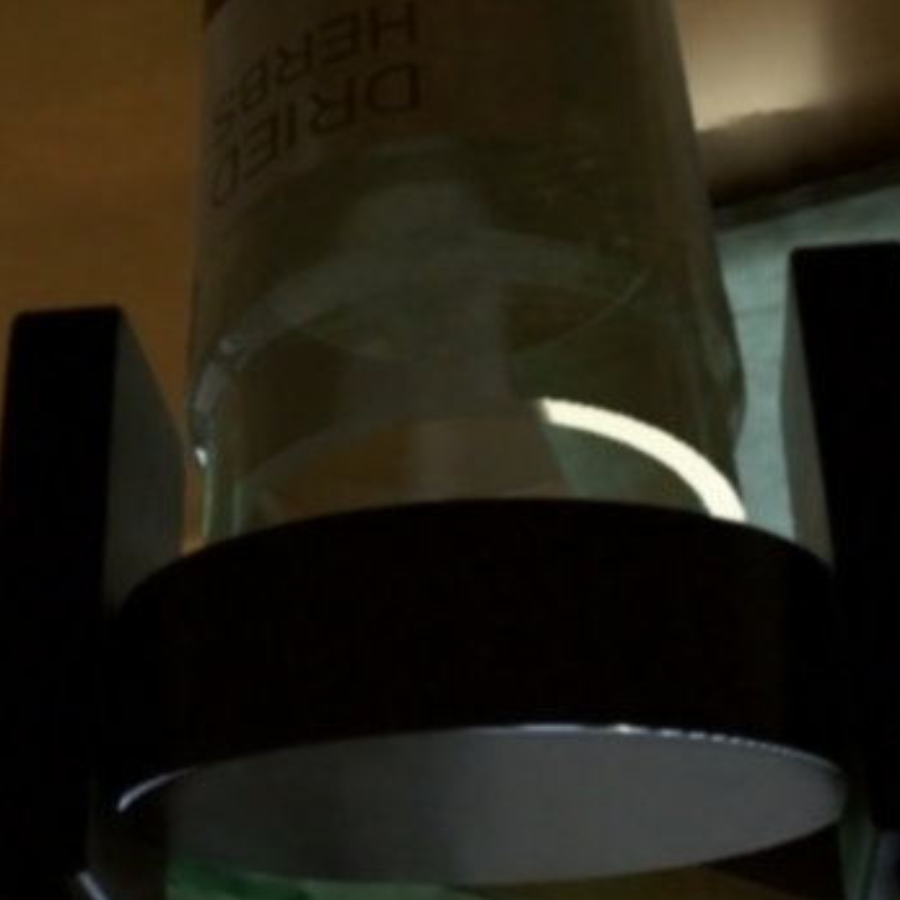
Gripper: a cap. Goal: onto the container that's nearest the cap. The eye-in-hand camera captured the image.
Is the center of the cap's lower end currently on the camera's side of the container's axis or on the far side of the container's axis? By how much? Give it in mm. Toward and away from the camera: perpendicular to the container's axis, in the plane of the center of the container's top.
14 mm to the camera's side
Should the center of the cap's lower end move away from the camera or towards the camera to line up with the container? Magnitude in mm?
14 mm away
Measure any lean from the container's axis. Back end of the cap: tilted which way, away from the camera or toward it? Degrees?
Away from the camera, 15.6°
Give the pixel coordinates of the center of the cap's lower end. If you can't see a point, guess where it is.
(476, 617)
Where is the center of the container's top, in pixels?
(474, 566)
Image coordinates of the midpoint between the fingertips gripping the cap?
(463, 330)
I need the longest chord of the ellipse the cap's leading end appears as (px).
719
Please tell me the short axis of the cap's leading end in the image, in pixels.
214
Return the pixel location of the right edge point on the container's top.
(750, 549)
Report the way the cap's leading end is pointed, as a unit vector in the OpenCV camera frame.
[-0.02, -0.88, 0.48]
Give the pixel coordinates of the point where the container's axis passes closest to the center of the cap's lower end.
(486, 733)
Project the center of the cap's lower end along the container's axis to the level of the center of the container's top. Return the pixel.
(464, 445)
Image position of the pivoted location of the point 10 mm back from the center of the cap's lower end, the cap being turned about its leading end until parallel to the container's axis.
(486, 765)
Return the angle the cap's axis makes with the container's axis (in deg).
15.6
